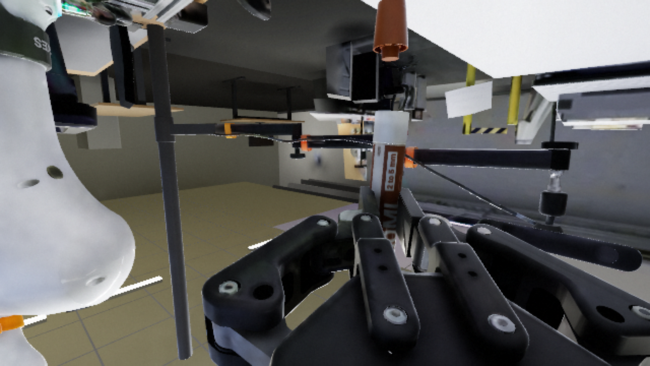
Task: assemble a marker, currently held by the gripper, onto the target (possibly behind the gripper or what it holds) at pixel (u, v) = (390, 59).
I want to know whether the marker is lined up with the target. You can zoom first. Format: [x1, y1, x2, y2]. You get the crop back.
[300, 10, 470, 180]
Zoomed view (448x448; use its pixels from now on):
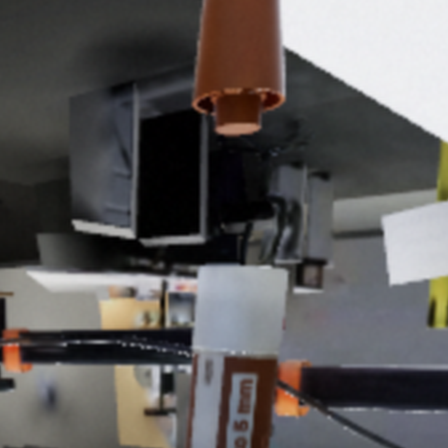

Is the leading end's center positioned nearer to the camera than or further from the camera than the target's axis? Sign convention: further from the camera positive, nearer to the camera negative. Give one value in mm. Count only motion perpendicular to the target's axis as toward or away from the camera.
-7.5

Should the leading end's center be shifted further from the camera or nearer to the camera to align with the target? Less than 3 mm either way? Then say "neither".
Further

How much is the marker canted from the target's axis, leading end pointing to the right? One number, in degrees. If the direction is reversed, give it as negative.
4
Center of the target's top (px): (237, 129)
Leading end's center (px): (243, 268)
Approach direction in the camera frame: [-0.01, -0.99, -0.16]
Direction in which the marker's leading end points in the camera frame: [0.05, -0.98, -0.19]
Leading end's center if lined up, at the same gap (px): (233, 271)
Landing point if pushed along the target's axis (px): (247, 119)
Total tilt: 4°
